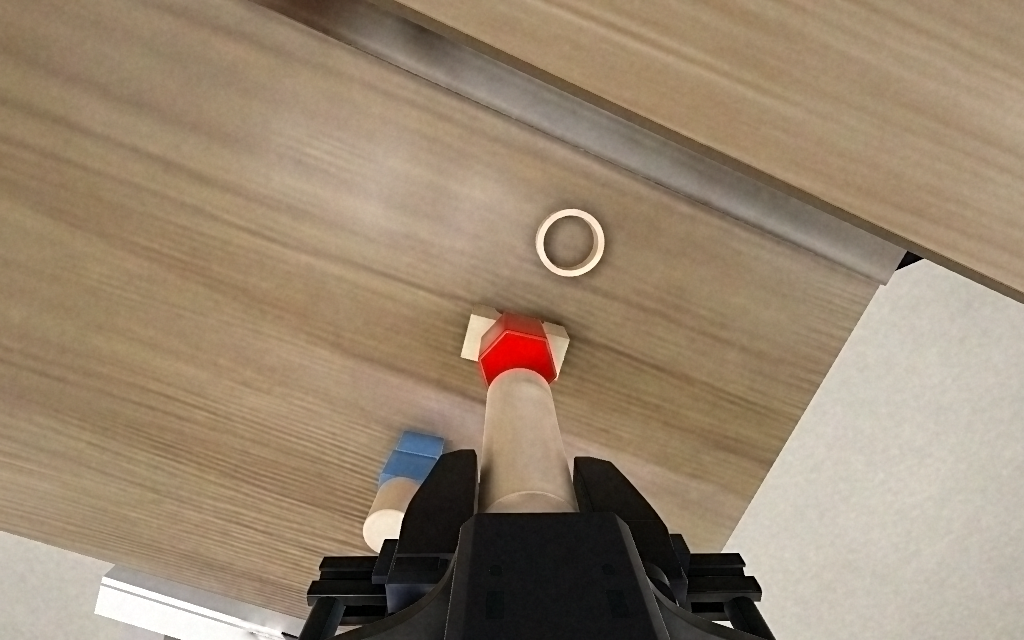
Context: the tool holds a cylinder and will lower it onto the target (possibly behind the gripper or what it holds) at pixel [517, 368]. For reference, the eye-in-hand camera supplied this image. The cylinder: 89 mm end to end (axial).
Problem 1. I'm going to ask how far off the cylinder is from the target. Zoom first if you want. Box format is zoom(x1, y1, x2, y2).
zoom(400, 270, 680, 550)
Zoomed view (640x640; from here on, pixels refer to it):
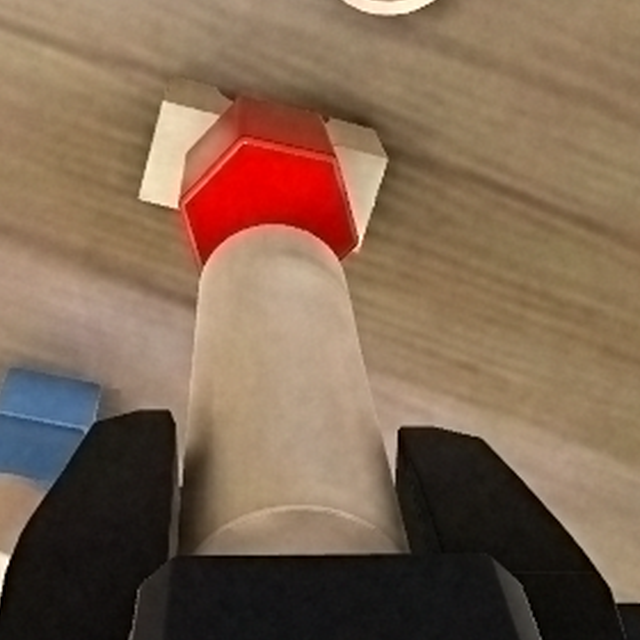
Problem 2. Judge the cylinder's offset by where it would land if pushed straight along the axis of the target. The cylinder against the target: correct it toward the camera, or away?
toward the camera
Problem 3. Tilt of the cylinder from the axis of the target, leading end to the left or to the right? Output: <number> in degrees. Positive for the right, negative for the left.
0
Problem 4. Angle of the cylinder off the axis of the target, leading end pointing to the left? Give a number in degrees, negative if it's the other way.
0
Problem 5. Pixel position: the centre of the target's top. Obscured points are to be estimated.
[269, 224]
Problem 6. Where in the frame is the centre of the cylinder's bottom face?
[272, 290]
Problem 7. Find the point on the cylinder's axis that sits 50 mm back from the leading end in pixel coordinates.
[285, 430]
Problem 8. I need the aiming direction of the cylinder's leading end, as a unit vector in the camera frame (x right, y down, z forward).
[-0.02, -0.26, 0.96]
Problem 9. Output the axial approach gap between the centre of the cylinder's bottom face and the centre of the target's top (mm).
25.1 mm
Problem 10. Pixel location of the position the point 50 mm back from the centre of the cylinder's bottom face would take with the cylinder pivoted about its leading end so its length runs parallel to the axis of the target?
[282, 428]
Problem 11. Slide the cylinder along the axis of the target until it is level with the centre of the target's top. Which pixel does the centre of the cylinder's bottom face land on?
[269, 242]
